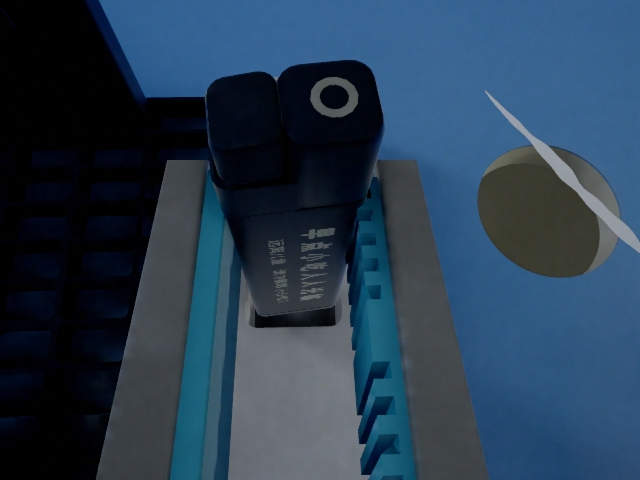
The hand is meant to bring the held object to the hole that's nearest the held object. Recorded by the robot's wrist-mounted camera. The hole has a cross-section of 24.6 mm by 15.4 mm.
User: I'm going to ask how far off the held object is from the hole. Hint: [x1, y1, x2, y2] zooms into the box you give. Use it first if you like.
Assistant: [140, 130, 380, 370]
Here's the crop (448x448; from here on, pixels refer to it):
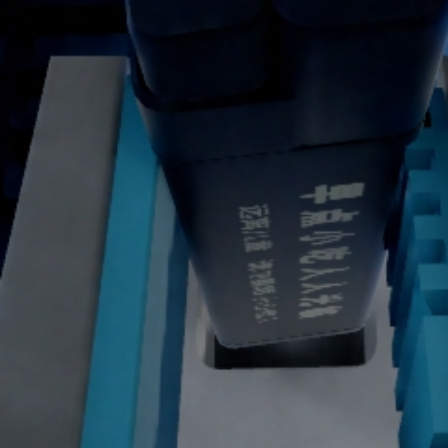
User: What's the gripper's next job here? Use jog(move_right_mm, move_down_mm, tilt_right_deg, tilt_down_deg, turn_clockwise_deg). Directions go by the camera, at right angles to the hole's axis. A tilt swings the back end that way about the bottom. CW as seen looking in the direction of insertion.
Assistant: jog(-0.4, 0.1, -1, 1, 7)
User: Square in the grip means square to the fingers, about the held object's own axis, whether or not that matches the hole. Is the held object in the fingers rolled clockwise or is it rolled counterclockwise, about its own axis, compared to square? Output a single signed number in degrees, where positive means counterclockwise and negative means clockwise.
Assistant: 7
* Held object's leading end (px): (289, 301)
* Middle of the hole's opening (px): (286, 312)
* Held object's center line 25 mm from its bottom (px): (287, 241)
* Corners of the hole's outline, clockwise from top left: (198, 260), (373, 257), (378, 366), (195, 370)
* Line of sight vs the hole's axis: 14°
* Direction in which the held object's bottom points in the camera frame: [-0.04, 0.35, 0.94]
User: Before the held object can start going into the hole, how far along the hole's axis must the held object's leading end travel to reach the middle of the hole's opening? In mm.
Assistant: Can't tell exactly when looking along the axis: roughly 0 to 10 mm. A look from the side would settle it.
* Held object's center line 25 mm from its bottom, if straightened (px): (285, 244)
